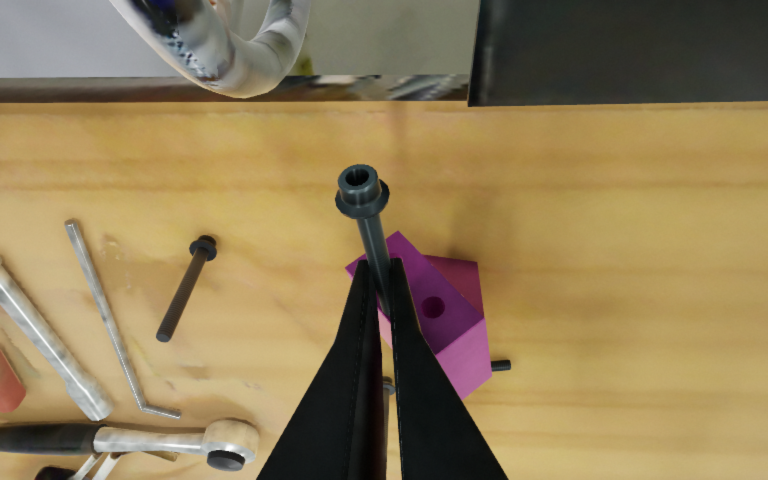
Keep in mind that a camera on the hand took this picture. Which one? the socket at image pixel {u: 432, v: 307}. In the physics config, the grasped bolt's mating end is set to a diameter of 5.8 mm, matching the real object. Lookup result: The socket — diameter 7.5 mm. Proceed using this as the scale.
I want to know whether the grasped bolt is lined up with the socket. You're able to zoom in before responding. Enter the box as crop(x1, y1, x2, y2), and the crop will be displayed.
crop(300, 210, 480, 390)
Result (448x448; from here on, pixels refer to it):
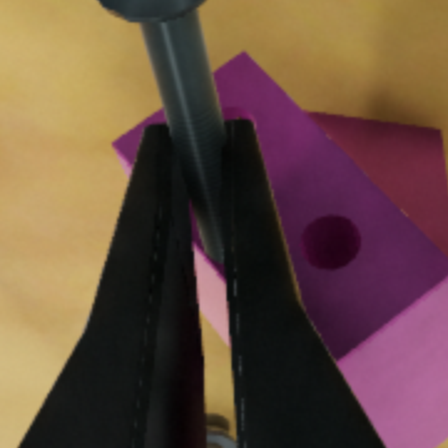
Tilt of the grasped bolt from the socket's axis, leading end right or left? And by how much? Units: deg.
4° left
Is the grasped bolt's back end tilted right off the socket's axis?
yes
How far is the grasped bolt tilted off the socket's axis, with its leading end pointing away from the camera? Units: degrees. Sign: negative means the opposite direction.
0
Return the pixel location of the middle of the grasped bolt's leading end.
[228, 245]
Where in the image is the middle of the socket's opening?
[330, 242]
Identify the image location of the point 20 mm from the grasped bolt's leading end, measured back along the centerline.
[204, 152]
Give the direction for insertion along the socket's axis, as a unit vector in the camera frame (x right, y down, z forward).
[0.21, 0.58, 0.79]
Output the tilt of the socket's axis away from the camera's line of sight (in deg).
29
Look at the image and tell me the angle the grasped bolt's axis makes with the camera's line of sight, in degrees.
31
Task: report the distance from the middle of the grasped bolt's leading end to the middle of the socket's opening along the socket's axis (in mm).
4.5
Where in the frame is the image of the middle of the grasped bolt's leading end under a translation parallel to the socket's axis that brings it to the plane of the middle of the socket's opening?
[235, 263]
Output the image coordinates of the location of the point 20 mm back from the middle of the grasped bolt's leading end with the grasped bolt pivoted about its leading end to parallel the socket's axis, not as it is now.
[190, 157]
